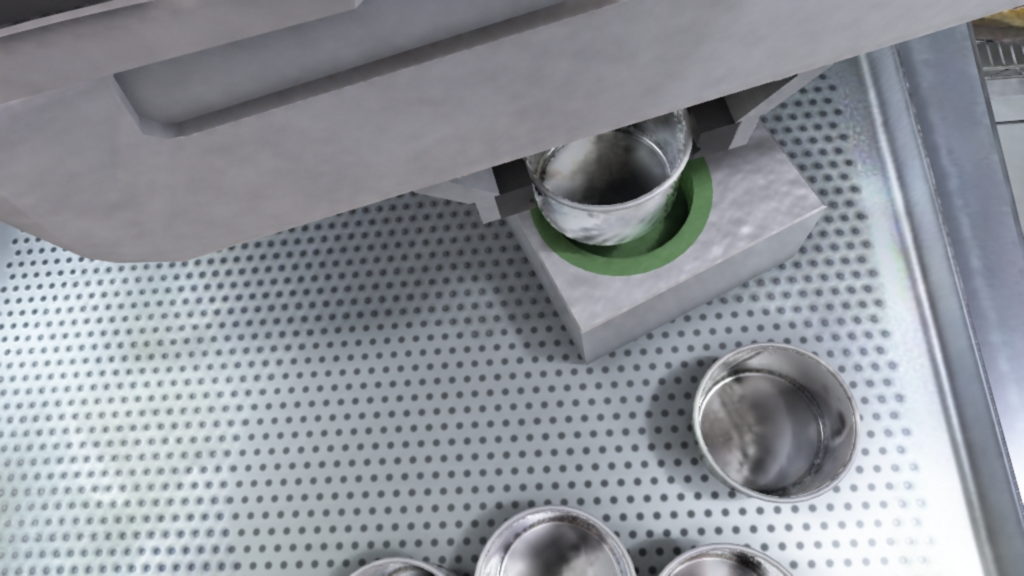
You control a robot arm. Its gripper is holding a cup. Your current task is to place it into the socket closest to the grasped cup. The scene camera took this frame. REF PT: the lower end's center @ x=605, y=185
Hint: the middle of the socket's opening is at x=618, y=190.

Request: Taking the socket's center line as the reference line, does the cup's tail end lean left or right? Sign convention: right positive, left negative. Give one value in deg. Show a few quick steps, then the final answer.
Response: Lower end at x=605, y=185
20 mm back along its center line: x=603, y=143
If it were straight, that would be at x=604, y=147
The difference has a component of 1.0 px left
At about 4.03 px/mm, that's 1.0 / 4.03 = 0.2 mm
Its tail end leans asin(0.2 / 20) = 1° that way, so its lower end points right
So: -1

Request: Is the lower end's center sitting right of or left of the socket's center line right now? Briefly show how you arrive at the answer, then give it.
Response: Lower end at x=605, y=185, socket at x=618, y=190
Gap along the axis ≈ 5.8 mm
Pushed straight in, it lands at x=605, y=194
Its miss has a component of 13.5 px left
Scale that way ≈ 3.55 px/mm
Offset = 13.5 / 3.55 = 3.8 mm
So: left

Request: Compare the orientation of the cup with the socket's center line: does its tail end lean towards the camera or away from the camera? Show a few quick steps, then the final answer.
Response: Lower end at x=605, y=185
20 mm back along its center line: x=603, y=143
If it were straight, that would be at x=604, y=147
The difference has a component of 4.5 px away from the camera
At about 3.5 px/mm, that's 4.5 / 3.5 = 1.3 mm
Its tail end leans asin(1.3 / 20) = 4° that way, so its lower end points towards the camera
So: away

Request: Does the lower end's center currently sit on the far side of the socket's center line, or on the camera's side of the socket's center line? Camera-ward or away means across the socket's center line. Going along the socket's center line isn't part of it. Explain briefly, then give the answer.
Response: Lower end at x=605, y=185, socket at x=618, y=190
Gap along the axis ≈ 5.8 mm
Pushed straight in, it lands at x=605, y=194
Its miss has a component of 3.5 px towards the camera
Scale that way ≈ 3.16 px/mm
Offset = 3.5 / 3.16 = 1.1 mm
So: camera's side
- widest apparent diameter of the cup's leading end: 141 px
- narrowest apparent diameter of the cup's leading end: 120 px
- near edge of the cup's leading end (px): x=605, y=247
